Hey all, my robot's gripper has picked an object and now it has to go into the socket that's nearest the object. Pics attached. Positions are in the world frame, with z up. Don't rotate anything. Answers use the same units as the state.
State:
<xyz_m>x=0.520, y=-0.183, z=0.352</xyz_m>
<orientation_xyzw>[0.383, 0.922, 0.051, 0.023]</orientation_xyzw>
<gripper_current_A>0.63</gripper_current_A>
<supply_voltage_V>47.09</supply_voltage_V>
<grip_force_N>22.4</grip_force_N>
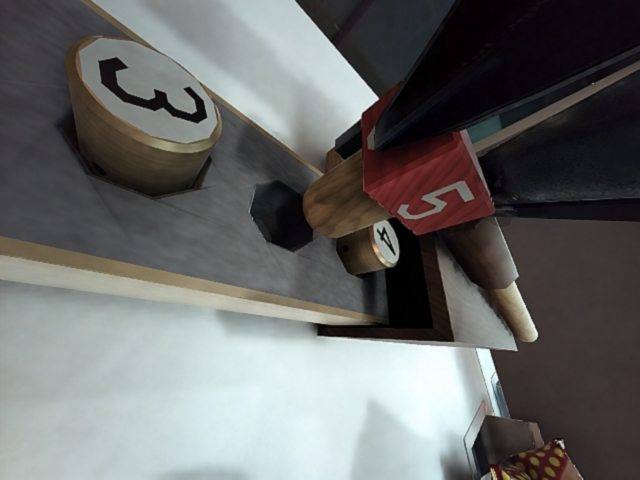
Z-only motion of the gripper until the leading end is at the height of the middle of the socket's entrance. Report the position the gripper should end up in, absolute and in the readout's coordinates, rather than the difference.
x=0.520, y=-0.183, z=0.345
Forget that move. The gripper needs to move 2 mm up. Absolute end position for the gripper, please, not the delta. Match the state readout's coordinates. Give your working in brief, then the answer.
Now at x=0.520, y=-0.183, z=0.352
Move by x=0.000, y=0.000, z=0.002
x: 0.520 + 0.000 = 0.520
y: -0.183 + 0.000 = -0.183
z: 0.352 + 0.002 = 0.354
Answer: x=0.520, y=-0.183, z=0.354
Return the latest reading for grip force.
22.4 N
